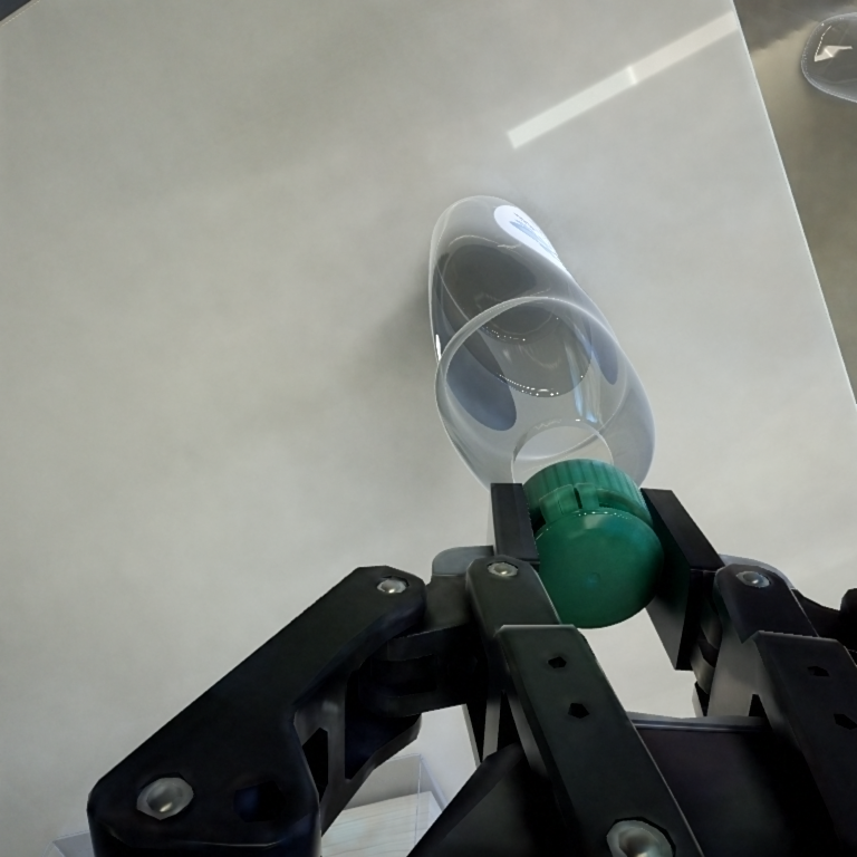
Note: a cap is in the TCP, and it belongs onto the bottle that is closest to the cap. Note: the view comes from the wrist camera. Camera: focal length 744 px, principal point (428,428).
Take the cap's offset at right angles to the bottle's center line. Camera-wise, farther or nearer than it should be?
Farther
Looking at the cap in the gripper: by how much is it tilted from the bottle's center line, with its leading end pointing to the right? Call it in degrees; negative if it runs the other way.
0
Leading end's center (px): (576,517)
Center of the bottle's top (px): (560,463)
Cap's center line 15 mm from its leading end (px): (588,556)
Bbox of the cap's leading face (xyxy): [509, 458, 644, 572]
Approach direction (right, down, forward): [0.02, -0.41, 0.91]
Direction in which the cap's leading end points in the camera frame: [0.02, -0.42, 0.91]
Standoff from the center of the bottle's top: 14.5 mm
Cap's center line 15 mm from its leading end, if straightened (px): (588,556)
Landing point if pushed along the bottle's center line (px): (566,486)
